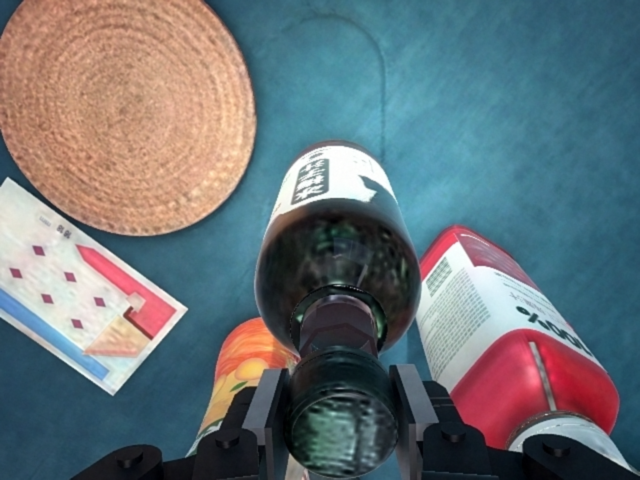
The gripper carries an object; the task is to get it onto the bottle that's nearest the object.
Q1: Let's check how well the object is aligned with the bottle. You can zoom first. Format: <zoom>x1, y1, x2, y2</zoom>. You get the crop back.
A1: <zoom>250, 300, 430, 480</zoom>
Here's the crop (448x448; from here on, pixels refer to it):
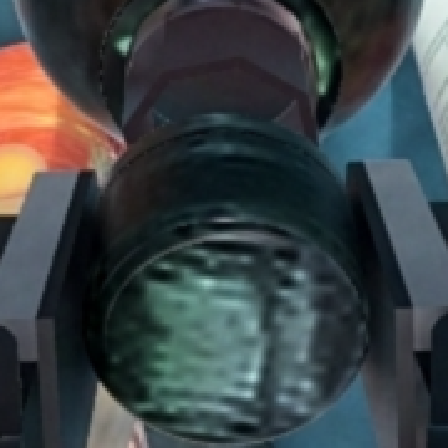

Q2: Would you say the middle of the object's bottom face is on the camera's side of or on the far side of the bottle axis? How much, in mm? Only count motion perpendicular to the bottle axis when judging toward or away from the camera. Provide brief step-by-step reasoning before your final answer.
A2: Leading end at (222, 224), bottle at (221, 145)
Gap along the axis ≈ 11.0 mm
Pushed straight on, it lands at (221, 168)
Its miss has a component of 23.4 px away from the camera
Scale that way ≈ 7.21 px/mm
Offset = 23.4 / 7.21 = 3.2 mm
Final answer: 3.2 mm to the far side

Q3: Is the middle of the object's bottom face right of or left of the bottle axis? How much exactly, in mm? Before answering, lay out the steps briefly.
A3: Leading end at (222, 224), bottle at (221, 145)
Gap along the axis ≈ 11.0 mm
Pushed straight on, it lands at (221, 168)
Its miss has a component of 0.8 px left
Scale that way ≈ 8.39 px/mm
Offset = 0.8 / 8.39 = 0.1 mm
Final answer: 0.1 mm left

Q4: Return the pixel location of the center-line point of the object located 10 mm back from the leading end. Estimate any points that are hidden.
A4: (225, 283)

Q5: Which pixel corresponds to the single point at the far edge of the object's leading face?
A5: (225, 330)

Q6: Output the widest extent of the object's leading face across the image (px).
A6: 261

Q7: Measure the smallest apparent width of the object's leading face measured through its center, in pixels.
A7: 217

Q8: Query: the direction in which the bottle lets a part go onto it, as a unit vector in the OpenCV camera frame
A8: [0.02, -0.34, 0.94]

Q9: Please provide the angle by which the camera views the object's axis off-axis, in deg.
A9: 36

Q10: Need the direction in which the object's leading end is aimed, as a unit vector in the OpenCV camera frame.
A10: [0.01, -0.35, 0.94]

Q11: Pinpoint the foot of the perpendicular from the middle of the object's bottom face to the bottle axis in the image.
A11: (223, 200)
